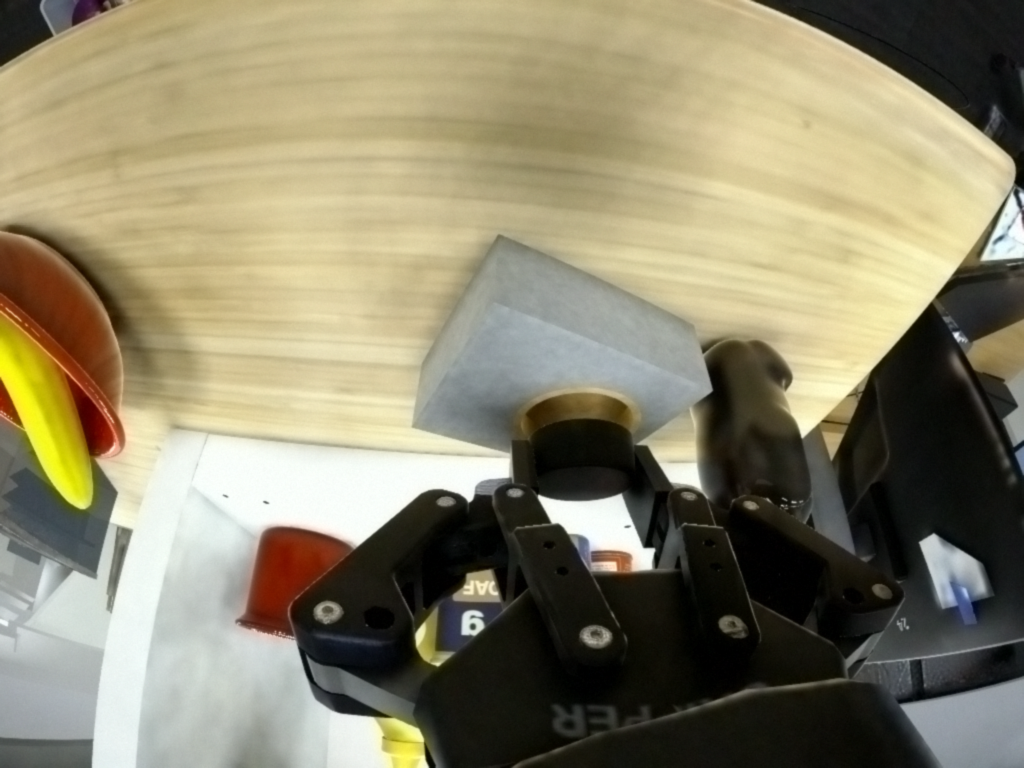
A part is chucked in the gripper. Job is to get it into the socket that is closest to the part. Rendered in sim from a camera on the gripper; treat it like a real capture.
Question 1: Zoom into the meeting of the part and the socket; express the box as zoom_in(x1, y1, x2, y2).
zoom_in(470, 310, 690, 530)
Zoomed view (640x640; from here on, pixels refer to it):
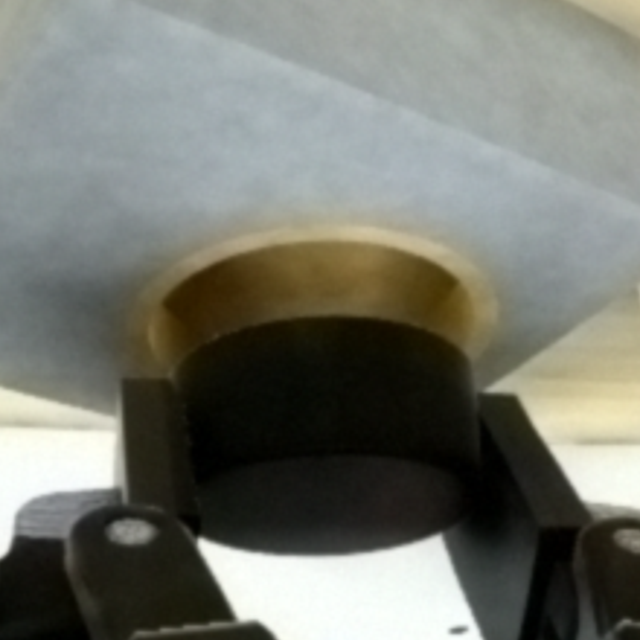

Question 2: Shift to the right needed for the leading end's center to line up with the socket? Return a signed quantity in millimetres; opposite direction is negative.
-0.6

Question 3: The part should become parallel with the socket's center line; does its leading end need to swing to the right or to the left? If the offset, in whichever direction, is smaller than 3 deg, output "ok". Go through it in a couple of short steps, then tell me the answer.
Leading end at [320, 386]
10 mm back along its center line: [323, 460]
If it were straight, that would be at [325, 458]
The difference has a component of 1.9 px to the left
At about 8.15 px/mm, that's 1.9 / 8.15 = 0.2 mm
Its tail end leans asin(0.2 / 10) = 1° that way, so its leading end points to the right
Final answer: ok

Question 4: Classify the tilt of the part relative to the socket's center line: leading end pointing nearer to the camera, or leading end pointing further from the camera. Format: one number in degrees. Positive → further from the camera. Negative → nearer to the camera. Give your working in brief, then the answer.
If it were straight, the part would be seen about 61° from end-on
It's seen about 65° from end-on
Its tail end leans 65 - 61 = 4° further from the camera, so its leading end points nearer to the camera
Final answer: -4

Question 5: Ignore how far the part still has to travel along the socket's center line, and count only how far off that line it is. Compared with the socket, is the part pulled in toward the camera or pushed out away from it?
Pulled in

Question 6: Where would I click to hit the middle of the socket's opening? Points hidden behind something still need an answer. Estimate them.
[313, 334]

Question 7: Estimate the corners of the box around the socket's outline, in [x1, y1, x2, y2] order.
[149, 240, 475, 410]

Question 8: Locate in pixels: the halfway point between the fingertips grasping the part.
[312, 452]

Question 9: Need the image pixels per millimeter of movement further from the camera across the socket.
3.8

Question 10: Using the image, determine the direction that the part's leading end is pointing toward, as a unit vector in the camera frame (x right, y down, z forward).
[0.03, -0.84, 0.54]

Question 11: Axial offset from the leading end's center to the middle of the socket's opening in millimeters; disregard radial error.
11.6 mm

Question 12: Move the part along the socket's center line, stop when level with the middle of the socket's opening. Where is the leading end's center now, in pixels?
[315, 309]

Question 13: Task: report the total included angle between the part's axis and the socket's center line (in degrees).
4
